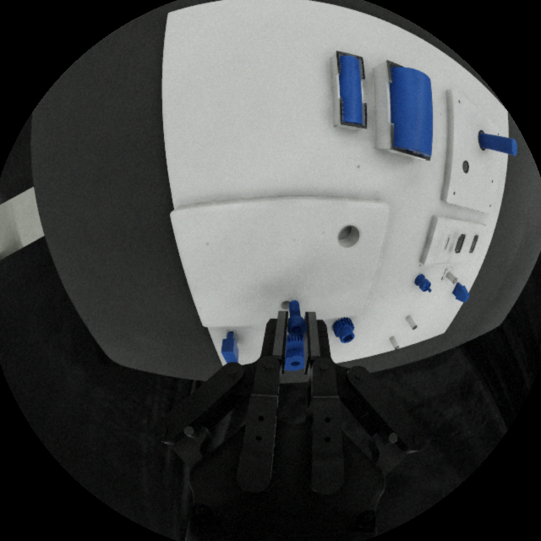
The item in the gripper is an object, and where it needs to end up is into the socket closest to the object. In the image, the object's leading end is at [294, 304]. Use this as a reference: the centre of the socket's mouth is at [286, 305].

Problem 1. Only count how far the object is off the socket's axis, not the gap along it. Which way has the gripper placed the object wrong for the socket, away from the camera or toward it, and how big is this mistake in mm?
Toward the camera, 3 mm.

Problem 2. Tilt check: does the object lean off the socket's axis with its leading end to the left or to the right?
Right

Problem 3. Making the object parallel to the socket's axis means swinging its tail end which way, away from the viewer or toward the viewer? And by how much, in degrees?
Away, 5 degrees
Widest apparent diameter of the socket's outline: 11 px
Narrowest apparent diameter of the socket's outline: 8 px
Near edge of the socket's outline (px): [285, 301]
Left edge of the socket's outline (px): [281, 306]
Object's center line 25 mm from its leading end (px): [296, 326]
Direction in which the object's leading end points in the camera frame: [0.04, -0.47, 0.88]
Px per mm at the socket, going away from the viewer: 0.9
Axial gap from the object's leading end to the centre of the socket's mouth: 4 mm
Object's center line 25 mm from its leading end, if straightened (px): [299, 328]
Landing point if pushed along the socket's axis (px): [293, 301]
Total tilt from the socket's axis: 7 degrees
